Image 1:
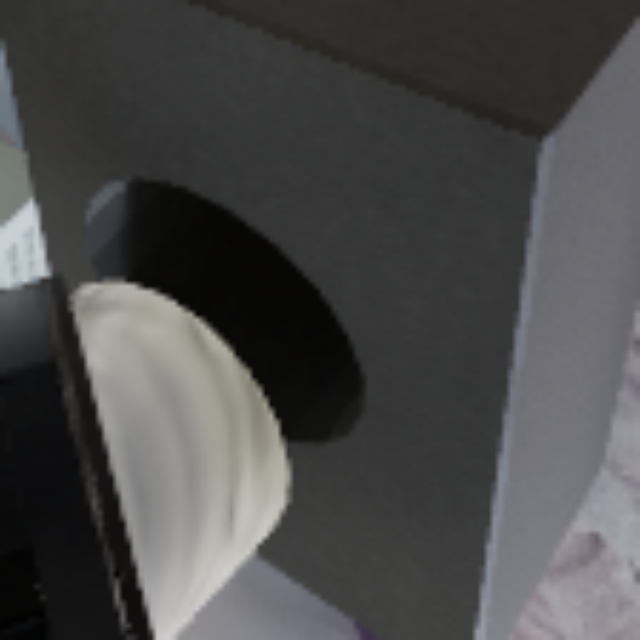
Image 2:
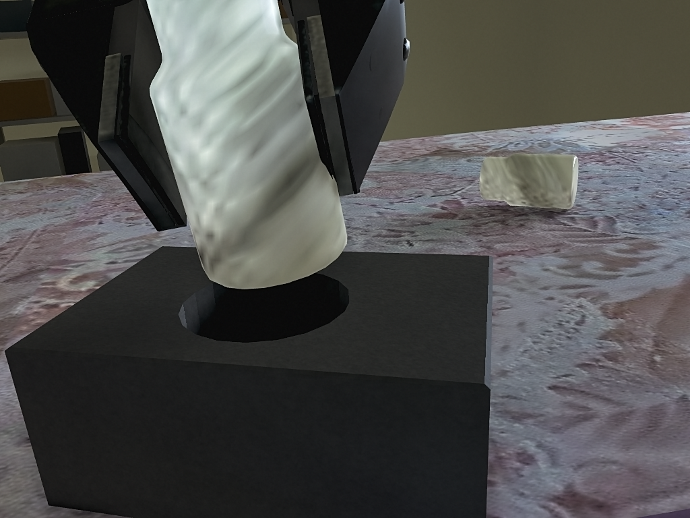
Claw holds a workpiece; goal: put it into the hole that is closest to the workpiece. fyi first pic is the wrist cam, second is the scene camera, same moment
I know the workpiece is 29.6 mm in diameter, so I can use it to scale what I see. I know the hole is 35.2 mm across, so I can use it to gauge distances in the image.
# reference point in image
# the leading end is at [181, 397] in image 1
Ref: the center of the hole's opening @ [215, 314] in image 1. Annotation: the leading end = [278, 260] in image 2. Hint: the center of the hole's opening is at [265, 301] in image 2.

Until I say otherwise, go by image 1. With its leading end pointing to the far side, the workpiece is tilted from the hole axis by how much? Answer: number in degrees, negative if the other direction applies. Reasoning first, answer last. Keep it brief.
If it were straight, the workpiece would be seen about 65° from end-on
It's seen about 60° from end-on
Its tail end leans 65 - 60 = 5° to the near side, so its leading end points to the far side
So: 5
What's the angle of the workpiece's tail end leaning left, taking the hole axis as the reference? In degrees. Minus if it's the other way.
6
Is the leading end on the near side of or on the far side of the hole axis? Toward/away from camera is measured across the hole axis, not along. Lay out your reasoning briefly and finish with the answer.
Image 1: leading end at [181, 397], hole at [215, 314]
Image 2: leading end at [278, 260], hole at [265, 301]
Let g be the gap along the axis, d the offset away from image 1's camera, and s the offset to the right in image 1
s ≈ 2.8 mm
In image 1 it looks 8.5 mm out along the axis: 0.88 g + 0.48 d - 0.01 s = 8.5
In image 2 it looks 8.0 mm out along the axis: 0.91 g - 0.31 d + 0.26 s = 8.0
Solving: g = 8.6 mm, d = 1.9 mm
So: far side
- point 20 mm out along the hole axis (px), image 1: [93, 453]
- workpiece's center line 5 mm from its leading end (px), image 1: [148, 427]
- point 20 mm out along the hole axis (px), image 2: [255, 209]
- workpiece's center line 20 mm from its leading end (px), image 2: [254, 166]
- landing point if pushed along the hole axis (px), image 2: [282, 299]
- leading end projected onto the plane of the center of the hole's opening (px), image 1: [229, 339]
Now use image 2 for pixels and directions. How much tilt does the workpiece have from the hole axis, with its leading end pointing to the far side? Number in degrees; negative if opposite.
1
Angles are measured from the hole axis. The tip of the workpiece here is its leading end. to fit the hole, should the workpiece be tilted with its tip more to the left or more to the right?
left
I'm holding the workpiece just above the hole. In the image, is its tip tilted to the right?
Yes
